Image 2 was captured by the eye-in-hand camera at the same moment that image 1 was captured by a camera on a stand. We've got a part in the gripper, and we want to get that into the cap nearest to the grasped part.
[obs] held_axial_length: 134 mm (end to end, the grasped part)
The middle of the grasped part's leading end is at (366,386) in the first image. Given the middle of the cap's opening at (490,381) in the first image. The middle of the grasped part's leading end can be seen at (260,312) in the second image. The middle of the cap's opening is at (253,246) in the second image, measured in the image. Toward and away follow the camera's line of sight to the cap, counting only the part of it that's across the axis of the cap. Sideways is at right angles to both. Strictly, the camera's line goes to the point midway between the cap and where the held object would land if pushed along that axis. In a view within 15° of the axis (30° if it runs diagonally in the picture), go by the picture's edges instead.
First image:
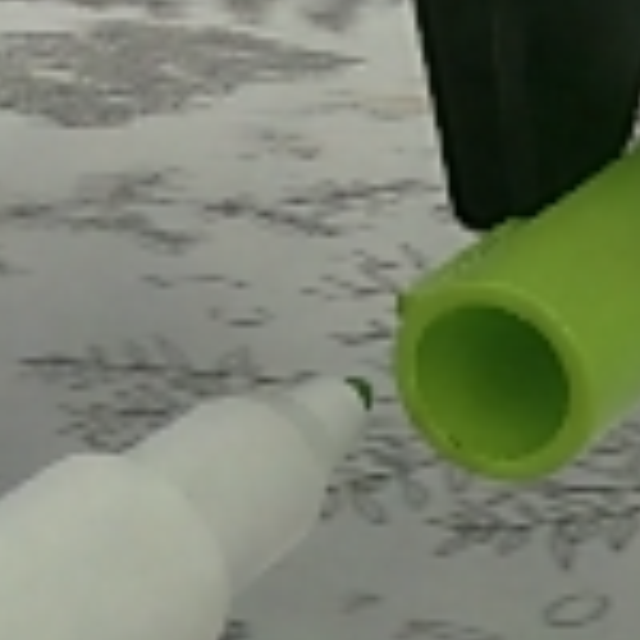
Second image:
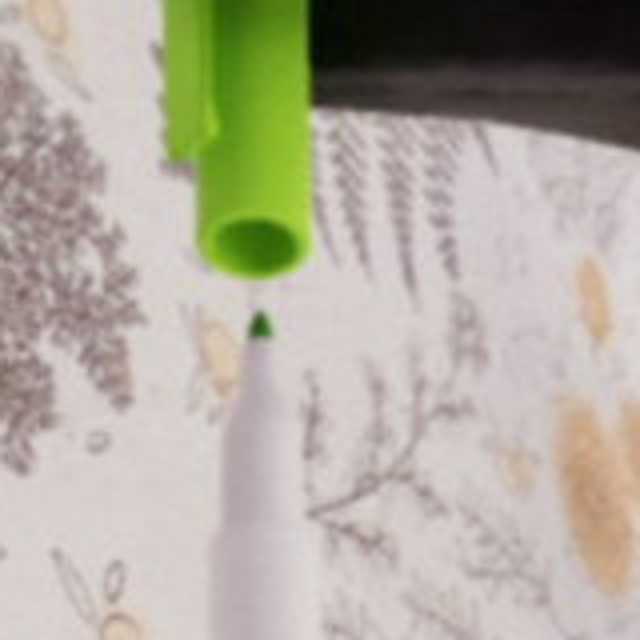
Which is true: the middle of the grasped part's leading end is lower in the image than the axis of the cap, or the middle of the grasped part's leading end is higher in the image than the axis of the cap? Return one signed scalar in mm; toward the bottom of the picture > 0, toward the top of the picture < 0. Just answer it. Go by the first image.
-3.4
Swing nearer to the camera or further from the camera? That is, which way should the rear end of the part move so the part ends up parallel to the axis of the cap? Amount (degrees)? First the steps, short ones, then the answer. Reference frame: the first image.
If it were straight, the part would be seen about 33° from end-on
It's seen about 33° from end-on
Its rear end leans 33 - 33 = 0°
Final answer: 0 deg
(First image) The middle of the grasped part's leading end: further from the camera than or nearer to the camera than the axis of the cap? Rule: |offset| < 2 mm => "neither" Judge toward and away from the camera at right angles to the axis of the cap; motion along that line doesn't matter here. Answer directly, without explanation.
neither
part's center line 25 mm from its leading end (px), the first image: (105,576)
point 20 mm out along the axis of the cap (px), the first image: (310,518)
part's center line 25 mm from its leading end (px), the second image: (263,560)
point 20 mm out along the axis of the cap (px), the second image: (255,433)
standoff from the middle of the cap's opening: 9.4 mm
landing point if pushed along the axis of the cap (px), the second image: (259,225)
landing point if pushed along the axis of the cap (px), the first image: (447,329)
